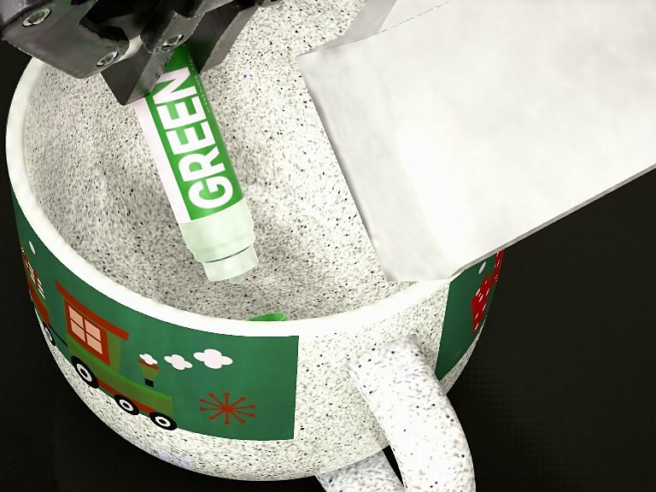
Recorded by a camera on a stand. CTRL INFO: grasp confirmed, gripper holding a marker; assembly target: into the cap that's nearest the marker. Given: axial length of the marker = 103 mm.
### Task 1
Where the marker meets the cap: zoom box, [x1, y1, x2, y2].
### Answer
[90, 70, 390, 370]
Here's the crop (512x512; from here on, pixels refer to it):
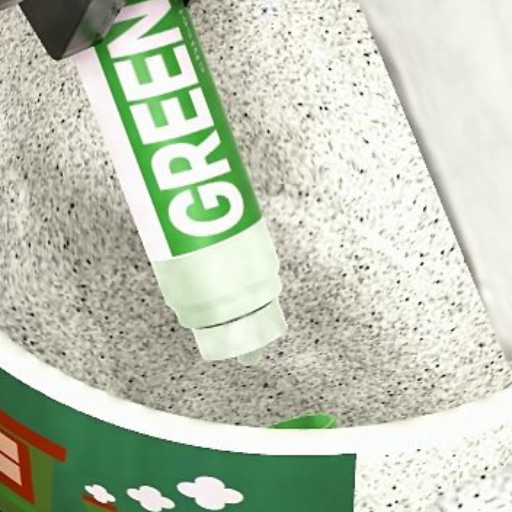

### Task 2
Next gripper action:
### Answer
Tilt the marker's back end 3 deg to the right and 2 deg further from the camera, pivoting on its leading end. Shift the marker 1 mm to the right and 1 mm further from the camera. Then push it straight in.
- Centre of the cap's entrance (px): [285, 432]
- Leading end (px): [253, 364]
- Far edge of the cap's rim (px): [281, 422]
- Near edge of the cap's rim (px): [288, 443]
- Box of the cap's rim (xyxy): [239, 414, 331, 450]
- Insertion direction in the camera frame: [0.29, 0.94, 0.20]
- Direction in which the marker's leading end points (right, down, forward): [0.33, 0.91, 0.24]
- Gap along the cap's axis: 12 mm
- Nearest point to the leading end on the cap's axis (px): [262, 360]
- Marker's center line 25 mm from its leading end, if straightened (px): [203, 205]
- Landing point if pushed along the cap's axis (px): [276, 437]
